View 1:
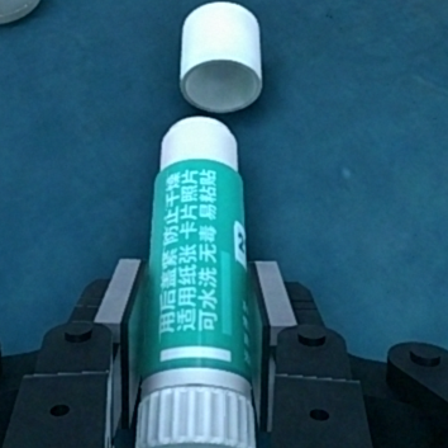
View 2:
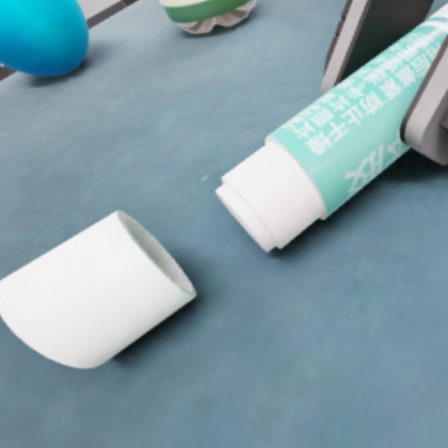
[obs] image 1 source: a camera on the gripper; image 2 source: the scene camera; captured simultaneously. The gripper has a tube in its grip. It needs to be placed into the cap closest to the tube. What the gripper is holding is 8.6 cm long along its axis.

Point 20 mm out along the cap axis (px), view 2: [231, 208]

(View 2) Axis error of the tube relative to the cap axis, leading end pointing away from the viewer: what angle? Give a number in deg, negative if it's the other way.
2

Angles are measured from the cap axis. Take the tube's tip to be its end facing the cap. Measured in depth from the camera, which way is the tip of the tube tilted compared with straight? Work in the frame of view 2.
Away from the camera
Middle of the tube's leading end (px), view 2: [242, 223]
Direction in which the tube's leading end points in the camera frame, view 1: [0.01, -0.76, 0.65]
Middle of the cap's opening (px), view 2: [160, 255]
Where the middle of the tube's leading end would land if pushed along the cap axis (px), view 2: [170, 271]
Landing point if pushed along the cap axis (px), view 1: [200, 87]
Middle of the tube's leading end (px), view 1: [199, 138]

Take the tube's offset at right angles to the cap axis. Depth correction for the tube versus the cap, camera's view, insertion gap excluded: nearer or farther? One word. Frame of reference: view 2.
farther

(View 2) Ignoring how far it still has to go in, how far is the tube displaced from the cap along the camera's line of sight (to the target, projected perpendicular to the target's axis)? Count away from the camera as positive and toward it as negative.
-4.6 mm

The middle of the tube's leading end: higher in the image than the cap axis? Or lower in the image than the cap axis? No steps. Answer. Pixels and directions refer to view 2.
Lower
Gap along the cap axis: 19.4 mm

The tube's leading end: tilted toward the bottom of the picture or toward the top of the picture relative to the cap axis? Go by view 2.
Down

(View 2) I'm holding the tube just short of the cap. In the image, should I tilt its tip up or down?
Up
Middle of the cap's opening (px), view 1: [220, 87]
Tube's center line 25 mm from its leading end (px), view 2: [318, 162]
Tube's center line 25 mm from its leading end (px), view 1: [198, 210]

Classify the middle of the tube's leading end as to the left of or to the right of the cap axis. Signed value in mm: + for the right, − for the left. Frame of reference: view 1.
-6.2

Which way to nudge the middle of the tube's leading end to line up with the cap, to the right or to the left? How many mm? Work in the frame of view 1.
6.2 mm right

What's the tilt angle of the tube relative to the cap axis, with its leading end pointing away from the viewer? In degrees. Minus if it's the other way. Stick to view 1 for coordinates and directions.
4
